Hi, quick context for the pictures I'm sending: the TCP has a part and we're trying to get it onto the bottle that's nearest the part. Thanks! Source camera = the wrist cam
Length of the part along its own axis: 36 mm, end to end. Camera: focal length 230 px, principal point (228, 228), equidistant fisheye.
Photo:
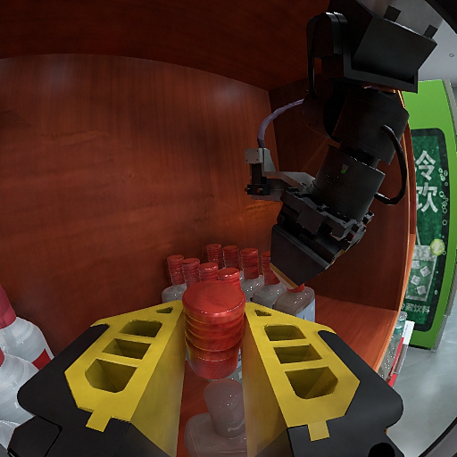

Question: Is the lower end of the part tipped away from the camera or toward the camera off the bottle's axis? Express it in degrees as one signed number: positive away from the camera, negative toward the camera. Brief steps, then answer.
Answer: If it were straight, the part would be seen about 48° from end-on
It's seen about 39° from end-on
Its tail end leans 48 - 39 = 9° toward the camera, so its lower end points away from the camera
Final answer: 9
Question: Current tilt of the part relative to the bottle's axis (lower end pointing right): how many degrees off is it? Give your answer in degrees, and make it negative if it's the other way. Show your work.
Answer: Lower end at (214, 361)
30 mm back along its center line: (213, 309)
If it were straight, that would be at (202, 304)
The difference has a component of 9.7 px right
At about 2.71 px/mm, that's 9.7 / 2.71 = 3.6 mm
Its tail end leans asin(3.6 / 30) = 7° that way, so its lower end points left
Final answer: -7
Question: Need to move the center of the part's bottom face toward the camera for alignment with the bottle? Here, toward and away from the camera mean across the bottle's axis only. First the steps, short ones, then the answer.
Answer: Lower end at (214, 361), bottle at (223, 391)
Gap along the axis ≈ 16.8 mm
Pushed straight on, it lands at (219, 385)
Its miss has a component of 6.8 px away from the camera
Scale that way ≈ 1.5 px/mm
Offset = 6.8 / 1.5 = 4.5 mm
Final answer: Yes
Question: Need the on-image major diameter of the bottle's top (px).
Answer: 40 px
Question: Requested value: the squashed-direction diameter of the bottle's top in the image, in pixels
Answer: 28 px
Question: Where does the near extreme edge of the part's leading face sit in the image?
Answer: (217, 380)
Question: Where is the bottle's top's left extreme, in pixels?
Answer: (203, 395)
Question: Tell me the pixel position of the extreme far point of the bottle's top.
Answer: (220, 378)
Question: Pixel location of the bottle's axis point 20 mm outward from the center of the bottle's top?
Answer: (217, 362)
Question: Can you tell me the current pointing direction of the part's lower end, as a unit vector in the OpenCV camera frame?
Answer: [-0.03, 0.95, 0.30]
